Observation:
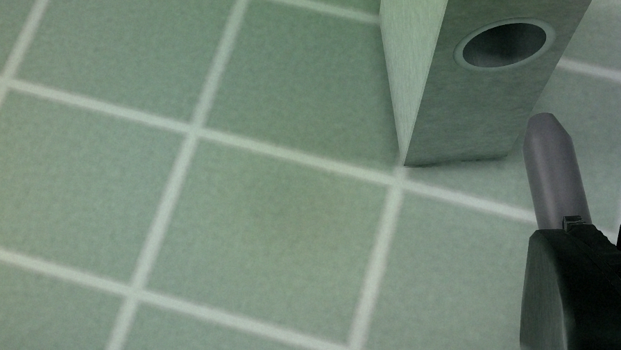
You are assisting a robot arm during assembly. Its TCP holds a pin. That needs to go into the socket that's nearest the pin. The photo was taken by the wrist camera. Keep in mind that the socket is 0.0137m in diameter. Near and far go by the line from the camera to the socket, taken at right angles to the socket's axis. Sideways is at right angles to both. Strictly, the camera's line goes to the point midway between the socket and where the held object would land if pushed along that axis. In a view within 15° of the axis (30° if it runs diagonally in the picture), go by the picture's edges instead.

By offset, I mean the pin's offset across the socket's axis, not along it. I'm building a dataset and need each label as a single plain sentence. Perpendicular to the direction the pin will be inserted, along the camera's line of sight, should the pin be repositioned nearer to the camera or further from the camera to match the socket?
It should be repositioned nearer to the camera.
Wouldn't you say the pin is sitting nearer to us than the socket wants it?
No
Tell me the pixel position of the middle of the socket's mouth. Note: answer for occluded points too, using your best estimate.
(504, 46)
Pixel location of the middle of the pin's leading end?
(540, 117)
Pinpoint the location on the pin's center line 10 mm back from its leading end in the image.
(553, 173)
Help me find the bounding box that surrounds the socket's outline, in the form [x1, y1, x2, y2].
[462, 22, 546, 67]
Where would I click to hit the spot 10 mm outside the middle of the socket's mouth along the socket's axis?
(515, 99)
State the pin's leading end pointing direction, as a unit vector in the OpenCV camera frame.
[-0.09, -0.93, 0.36]
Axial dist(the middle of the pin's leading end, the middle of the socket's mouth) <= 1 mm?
No
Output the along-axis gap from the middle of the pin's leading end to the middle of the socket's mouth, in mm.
12.6
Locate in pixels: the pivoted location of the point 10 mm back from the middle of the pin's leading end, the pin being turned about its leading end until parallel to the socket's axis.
(553, 173)
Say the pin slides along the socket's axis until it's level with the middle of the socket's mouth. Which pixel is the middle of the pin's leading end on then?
(525, 51)
